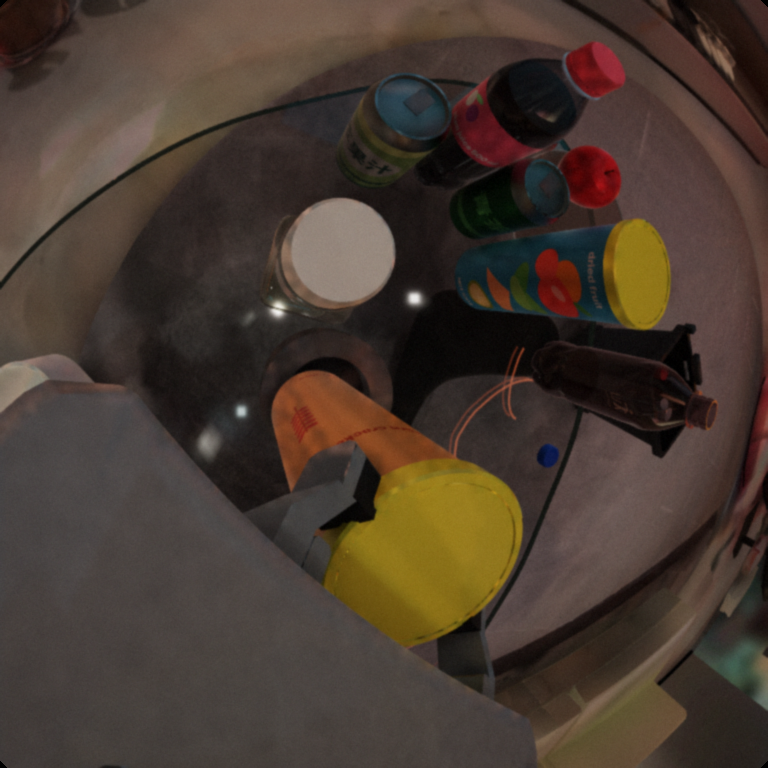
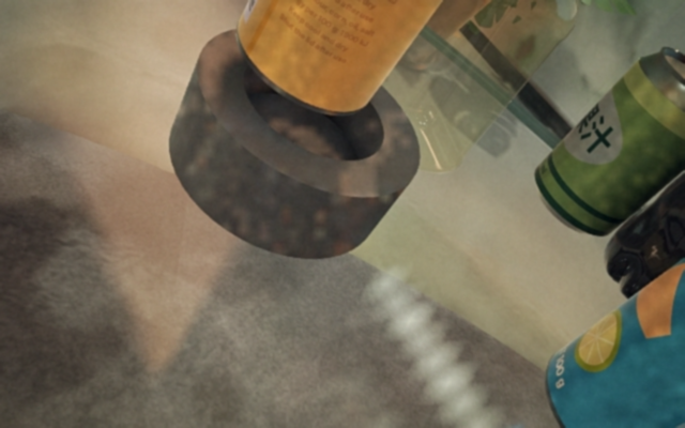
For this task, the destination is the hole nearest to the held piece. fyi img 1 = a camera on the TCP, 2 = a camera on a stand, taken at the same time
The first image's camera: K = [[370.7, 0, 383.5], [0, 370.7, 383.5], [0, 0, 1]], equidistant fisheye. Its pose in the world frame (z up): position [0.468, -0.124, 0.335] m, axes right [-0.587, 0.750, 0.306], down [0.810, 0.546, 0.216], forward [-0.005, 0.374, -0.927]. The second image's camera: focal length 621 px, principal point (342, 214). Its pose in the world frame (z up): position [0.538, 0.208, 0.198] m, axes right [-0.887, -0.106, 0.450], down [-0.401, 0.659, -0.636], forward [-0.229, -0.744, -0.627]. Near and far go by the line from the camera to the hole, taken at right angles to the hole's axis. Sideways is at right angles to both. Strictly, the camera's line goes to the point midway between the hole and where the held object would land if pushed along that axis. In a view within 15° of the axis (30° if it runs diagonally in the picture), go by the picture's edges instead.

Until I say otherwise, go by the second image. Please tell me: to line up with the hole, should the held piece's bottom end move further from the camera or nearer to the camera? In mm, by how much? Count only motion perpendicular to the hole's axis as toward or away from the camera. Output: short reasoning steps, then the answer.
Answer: The second image: leading end at (305, 61), hole at (316, 104)
The first image: leading end at (314, 412), hole at (328, 399)
Let g be the gap along the axis, d the offset away from the second image's camera, and s the offset to the right in the second image
s ≈ -13.8 mm
In the second image it looks 13.9 mm out along the axis: 0.85 g + 0.53 d + 0.01 s = 13.9
In the first image it looks 2.2 mm out along the axis: 0.3 g - 0.91 d - 0.27 s = 2.2
Solving: g = 12.8 mm, d = 5.9 mm
Final answer: Nearer, 5.9 mm
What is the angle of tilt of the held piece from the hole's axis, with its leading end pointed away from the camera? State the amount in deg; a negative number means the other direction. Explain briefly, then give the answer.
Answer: If it were straight, the held piece would be seen about 61° from end-on
It's seen about 60° from end-on
Its rear end leans 61 - 60 = 1° nearer to the camera, so its leading end points further from the camera
Final answer: 1
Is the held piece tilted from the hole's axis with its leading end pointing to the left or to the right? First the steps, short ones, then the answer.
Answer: Leading end at (305, 61)
30 mm back along its center line: (337, 8)
If it were straight, that would be at (334, 5)
The difference has a component of 4.2 px to the right
At about 2.4 px/mm, that's 4.2 / 2.4 = 1.8 mm
Its rear end leans asin(1.8 / 30) = 3° that way, so its leading end points to the left
Final answer: Left
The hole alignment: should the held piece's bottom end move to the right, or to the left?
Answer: Right
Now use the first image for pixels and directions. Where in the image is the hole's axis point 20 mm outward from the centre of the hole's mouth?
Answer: (332, 406)
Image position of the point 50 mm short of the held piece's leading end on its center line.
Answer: (327, 431)
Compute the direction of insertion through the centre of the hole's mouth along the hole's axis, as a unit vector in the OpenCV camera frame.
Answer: [-0.31, -0.22, 0.93]
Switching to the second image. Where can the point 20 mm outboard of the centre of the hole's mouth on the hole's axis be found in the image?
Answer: (335, 70)
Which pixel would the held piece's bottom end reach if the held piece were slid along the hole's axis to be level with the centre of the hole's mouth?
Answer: (293, 83)
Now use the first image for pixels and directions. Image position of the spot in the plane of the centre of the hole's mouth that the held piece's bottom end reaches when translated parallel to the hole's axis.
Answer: (312, 408)
